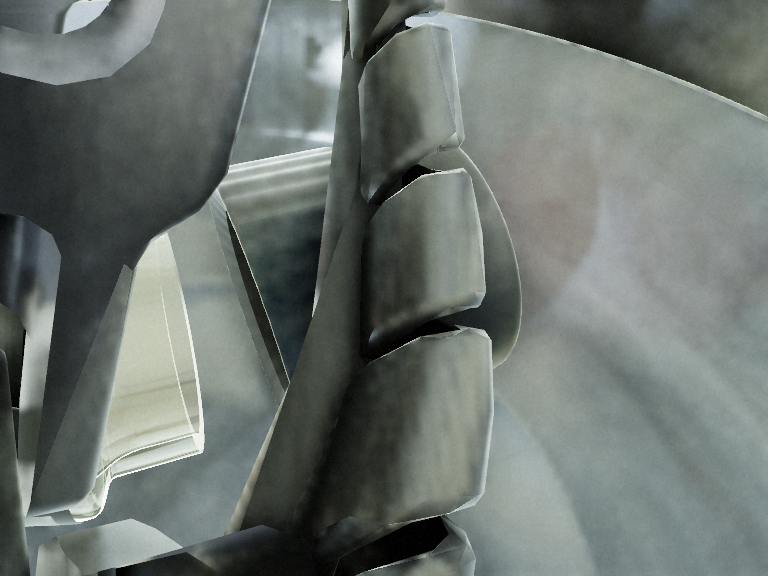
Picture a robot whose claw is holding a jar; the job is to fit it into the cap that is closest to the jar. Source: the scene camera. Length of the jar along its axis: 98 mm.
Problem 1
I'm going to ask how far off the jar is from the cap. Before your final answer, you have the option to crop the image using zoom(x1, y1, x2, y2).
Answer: zoom(0, 10, 470, 480)
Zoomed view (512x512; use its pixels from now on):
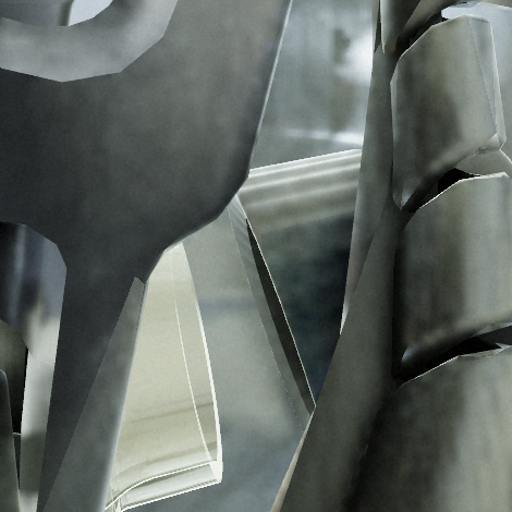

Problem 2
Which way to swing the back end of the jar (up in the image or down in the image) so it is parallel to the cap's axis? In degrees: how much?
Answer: down, 8 degrees

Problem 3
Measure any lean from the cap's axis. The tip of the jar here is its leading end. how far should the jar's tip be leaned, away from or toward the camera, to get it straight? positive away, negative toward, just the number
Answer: -8°

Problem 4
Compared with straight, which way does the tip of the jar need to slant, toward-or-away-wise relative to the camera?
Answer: Toward the camera

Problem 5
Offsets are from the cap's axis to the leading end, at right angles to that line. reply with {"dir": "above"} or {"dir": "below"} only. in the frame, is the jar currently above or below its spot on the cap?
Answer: {"dir": "above"}

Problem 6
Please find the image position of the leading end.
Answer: (193, 351)

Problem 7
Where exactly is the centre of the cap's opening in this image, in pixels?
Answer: (277, 336)

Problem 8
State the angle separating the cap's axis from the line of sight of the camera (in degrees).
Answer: 86 degrees

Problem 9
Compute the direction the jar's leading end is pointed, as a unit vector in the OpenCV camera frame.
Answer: [0.89, -0.16, 0.43]

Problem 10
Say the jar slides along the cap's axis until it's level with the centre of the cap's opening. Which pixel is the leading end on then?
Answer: (274, 324)
